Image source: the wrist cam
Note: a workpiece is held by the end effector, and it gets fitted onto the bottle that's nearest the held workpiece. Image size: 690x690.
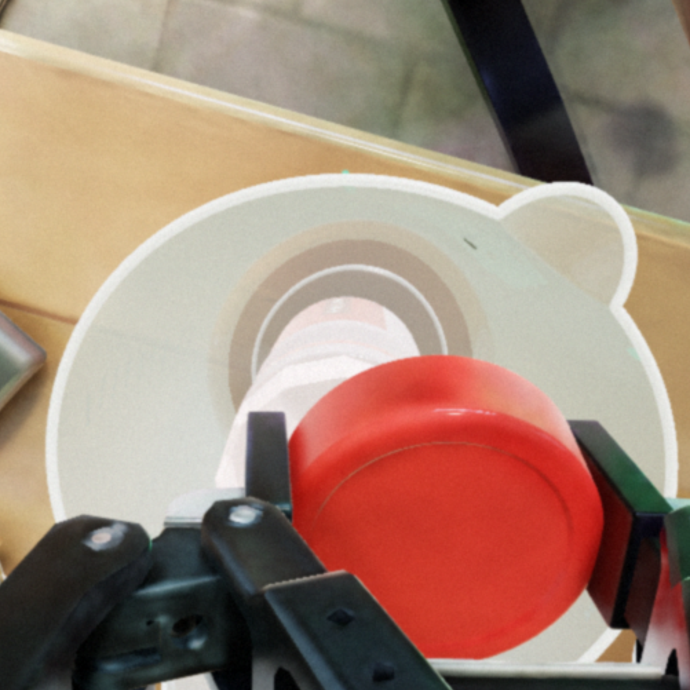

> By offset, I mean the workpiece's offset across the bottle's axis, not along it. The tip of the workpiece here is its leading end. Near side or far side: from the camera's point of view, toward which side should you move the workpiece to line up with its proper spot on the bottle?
Far side
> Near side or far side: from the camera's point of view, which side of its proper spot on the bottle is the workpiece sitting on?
Near side
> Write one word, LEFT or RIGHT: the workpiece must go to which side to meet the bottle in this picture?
LEFT
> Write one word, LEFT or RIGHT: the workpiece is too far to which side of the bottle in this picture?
RIGHT
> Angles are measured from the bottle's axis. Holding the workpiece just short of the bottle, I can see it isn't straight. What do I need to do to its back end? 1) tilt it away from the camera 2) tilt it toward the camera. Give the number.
2
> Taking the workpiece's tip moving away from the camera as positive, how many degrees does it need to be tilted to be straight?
16°
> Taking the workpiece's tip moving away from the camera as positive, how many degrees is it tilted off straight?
-16°
